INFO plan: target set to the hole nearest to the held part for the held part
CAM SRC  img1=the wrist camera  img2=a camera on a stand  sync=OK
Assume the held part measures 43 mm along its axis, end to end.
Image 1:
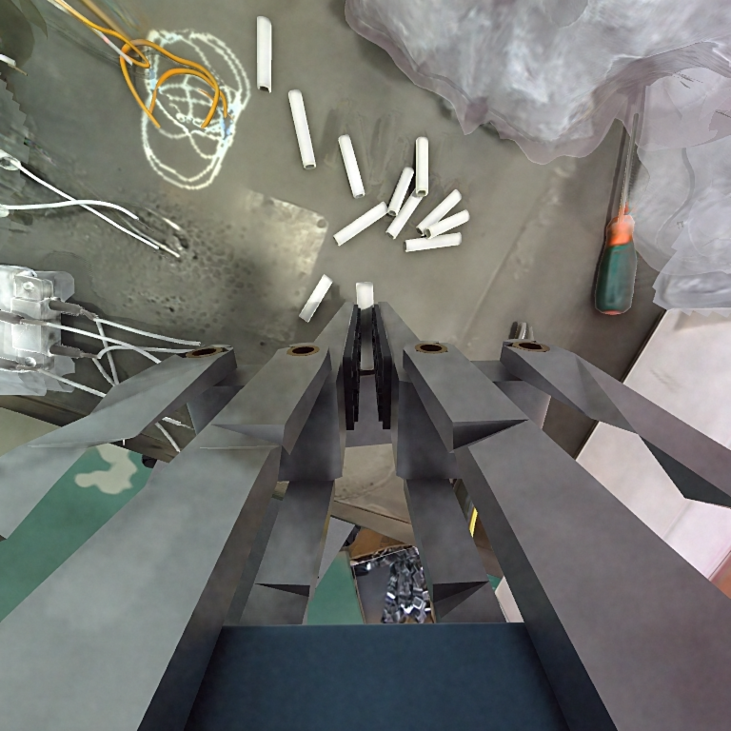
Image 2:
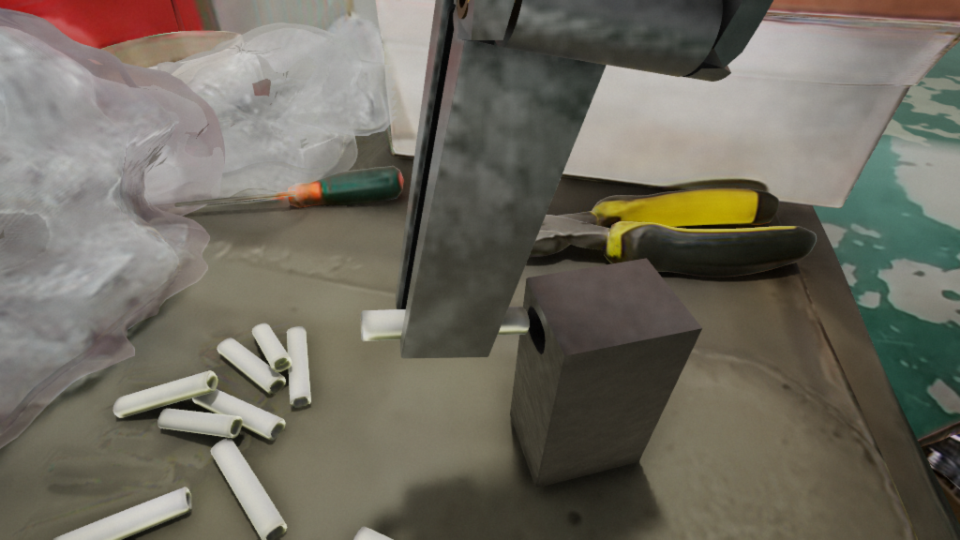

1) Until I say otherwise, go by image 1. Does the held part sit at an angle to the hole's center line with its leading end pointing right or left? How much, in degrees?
left, 3°
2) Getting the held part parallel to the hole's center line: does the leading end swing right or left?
right
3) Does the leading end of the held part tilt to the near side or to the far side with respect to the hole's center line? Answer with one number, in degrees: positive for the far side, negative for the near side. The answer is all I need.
8
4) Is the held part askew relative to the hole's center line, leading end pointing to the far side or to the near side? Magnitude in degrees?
far side, 8°
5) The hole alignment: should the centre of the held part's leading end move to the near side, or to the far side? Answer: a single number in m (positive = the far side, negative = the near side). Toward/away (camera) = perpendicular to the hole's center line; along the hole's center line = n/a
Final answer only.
0.004
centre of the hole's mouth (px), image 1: [366, 372]
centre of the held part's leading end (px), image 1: [367, 368]
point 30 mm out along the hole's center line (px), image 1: [361, 315]
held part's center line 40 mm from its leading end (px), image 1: [364, 287]
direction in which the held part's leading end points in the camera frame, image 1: [0.04, 0.94, 0.34]
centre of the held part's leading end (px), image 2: [525, 320]
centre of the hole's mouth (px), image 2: [535, 329]
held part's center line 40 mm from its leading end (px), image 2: [371, 325]
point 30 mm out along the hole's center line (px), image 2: [427, 350]
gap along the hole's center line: 0.003 m
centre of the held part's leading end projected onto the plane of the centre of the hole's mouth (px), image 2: [536, 317]
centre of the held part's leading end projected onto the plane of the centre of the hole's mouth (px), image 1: [368, 374]
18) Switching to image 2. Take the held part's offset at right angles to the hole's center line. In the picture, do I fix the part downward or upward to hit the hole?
Fix it downward in the picture.
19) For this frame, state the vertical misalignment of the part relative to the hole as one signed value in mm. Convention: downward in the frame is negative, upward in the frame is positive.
+3 mm
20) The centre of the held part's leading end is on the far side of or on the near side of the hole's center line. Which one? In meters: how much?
near side, 0.003 m
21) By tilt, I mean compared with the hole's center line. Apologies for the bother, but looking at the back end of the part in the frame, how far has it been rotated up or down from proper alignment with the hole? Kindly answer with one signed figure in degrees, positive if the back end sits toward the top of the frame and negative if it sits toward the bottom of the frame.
+8°
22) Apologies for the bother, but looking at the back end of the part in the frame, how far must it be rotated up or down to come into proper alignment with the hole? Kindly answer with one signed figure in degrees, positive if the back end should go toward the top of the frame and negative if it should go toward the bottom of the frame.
-8°
